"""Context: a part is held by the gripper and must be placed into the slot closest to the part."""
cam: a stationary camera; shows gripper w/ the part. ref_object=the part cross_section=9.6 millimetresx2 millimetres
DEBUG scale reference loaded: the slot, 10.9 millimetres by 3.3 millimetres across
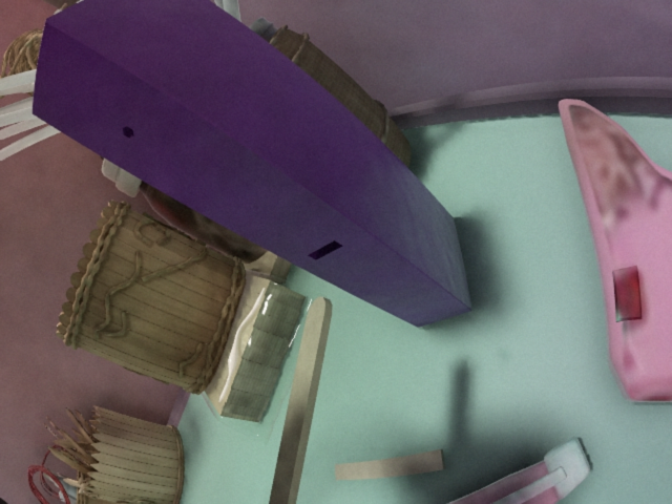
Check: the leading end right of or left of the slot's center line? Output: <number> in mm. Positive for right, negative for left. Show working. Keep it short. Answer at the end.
Leading end at (322, 297), slot at (324, 250)
Gap along the axis ≈ 14.4 mm
Pushed straight in, it lands at (325, 250)
Its miss has a component of 0.8 px right
Scale that way ≈ 3.61 px/mm
Offset = 0.8 / 3.61 = 0.2 mm
Answer: 0.2
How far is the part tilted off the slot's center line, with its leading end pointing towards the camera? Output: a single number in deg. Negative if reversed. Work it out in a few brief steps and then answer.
If it were straight, the part would be seen about 65° from end-on
It's seen about 71° from end-on
Its tail end leans 71 - 65 = 6° away from the camera, so its leading end points towards the camera
Answer: 6
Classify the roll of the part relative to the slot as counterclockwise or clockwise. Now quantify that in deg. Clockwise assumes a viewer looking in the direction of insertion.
13° counterclockwise
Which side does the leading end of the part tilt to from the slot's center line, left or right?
Right
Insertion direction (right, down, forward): [0.04, -0.83, 0.56]
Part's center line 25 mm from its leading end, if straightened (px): (315, 397)
